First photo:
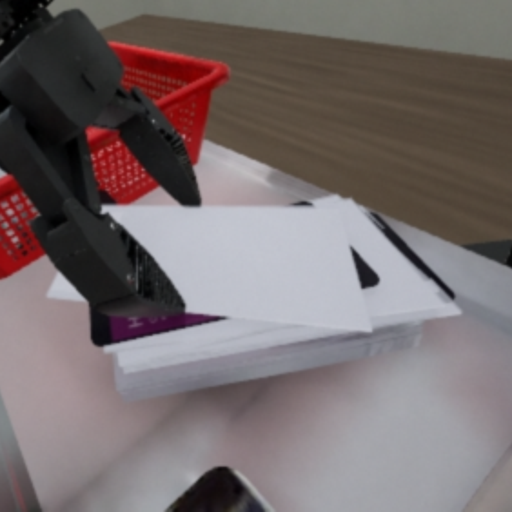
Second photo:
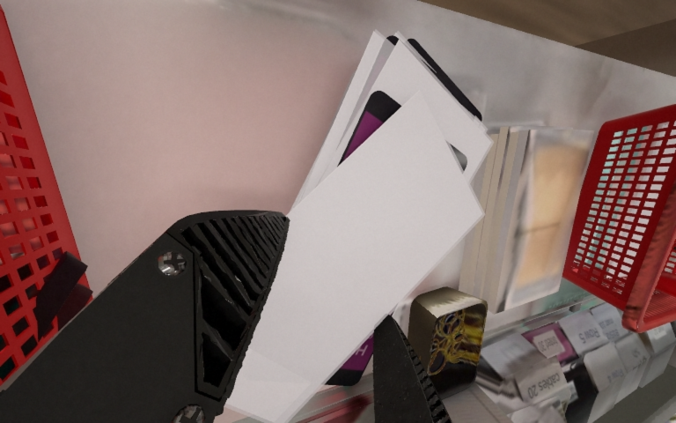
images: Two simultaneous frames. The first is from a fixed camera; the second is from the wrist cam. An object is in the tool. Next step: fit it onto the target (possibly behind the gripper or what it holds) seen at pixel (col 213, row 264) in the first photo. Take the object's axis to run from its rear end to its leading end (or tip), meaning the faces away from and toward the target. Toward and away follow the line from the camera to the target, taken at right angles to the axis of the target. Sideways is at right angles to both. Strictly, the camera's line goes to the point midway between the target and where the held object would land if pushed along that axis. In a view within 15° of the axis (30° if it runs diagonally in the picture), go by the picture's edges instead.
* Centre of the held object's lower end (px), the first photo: (193, 252)
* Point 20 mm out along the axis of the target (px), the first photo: (211, 241)
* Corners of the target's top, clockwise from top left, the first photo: (85, 251), (309, 199), (386, 283), (90, 348)
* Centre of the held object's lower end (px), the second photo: (344, 272)
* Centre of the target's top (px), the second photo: (364, 260)
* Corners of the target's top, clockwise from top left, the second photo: (375, 84), (470, 158), (356, 387), (238, 380)
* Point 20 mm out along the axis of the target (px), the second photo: (383, 277)
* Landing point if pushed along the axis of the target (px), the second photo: (341, 269)
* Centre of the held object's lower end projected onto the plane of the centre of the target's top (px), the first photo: (194, 256)
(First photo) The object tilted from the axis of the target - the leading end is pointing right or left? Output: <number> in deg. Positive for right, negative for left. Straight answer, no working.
1
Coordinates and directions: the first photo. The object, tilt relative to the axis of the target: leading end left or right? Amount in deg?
1° right
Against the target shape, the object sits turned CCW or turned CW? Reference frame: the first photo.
CW
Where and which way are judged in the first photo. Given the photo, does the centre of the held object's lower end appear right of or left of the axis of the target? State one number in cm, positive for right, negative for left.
-1.12
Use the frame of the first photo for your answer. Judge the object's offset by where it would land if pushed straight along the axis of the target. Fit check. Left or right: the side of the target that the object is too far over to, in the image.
Left
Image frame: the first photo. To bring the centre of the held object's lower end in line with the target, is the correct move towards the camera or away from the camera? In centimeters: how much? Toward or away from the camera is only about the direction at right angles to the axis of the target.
0.84 cm towards
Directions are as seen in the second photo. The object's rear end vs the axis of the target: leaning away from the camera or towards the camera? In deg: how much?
1° away
